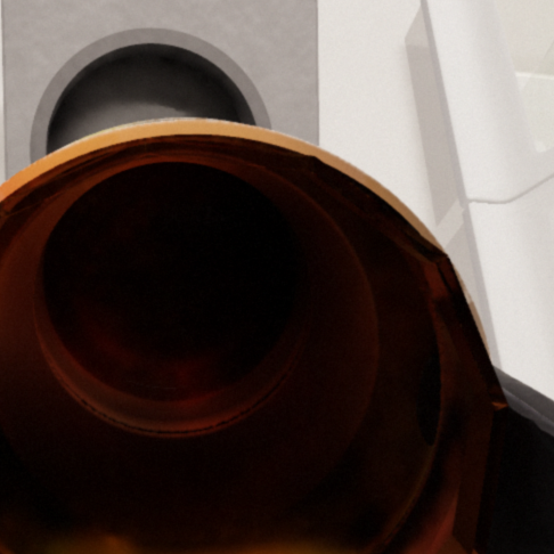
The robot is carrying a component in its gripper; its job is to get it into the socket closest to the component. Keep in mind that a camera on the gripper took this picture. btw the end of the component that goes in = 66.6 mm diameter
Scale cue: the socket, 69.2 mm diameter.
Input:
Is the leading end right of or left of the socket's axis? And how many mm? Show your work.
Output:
Leading end at [169, 275], socket at [154, 152]
Gap along the axis ≈ 43.0 mm
Pushed straight in, it lands at [150, 269]
Its miss has a component of 4.4 px left
Scale that way ≈ 3.09 px/mm
Offset = 4.4 / 3.09 = 1.4 mm
Final answer: left, 1.4 mm
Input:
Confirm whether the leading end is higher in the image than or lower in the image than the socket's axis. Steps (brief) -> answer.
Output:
Leading end at [169, 275], socket at [154, 152]
Gap along the axis ≈ 43.0 mm
Pushed straight in, it lands at [150, 269]
Its miss has a component of 117.3 px down in the image
Scale that way ≈ 3.12 px/mm
Offset = 117.3 / 3.12 = 37.6 mm
Final answer: lower
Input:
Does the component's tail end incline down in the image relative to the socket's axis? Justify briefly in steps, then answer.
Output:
Leading end at [169, 275]
50 mm back along its center line: [173, 305]
If it were straight, that would be at [203, 285]
The difference has a component of 19.5 px down in the image
At about 4.85 px/mm, that's 19.5 / 4.85 = 4.0 mm
Its tail end leans asin(4.0 / 50) = 5° that way, so its leading end points up in the image
Final answer: yes
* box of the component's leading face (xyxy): [52, 157, 285, 388]
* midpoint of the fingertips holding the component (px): [186, 319]
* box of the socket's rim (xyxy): [45, 43, 259, 259]
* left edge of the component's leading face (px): [52, 273]
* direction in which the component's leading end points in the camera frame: [-0.01, -0.11, 0.99]
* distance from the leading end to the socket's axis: 37.7 mm
